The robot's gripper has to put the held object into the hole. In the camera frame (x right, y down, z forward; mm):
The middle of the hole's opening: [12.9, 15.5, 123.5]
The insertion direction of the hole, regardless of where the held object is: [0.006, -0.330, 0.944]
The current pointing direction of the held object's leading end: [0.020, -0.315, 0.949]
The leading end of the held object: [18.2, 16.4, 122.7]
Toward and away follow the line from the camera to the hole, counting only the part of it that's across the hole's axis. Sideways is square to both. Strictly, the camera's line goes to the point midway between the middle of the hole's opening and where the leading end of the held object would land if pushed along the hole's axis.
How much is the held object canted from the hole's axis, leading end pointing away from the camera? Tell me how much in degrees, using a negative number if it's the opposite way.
1
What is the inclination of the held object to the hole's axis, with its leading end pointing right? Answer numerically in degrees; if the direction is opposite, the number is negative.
1
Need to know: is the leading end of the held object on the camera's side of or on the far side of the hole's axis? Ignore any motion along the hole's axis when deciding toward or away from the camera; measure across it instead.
far side
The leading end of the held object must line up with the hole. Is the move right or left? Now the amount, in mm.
5 mm left
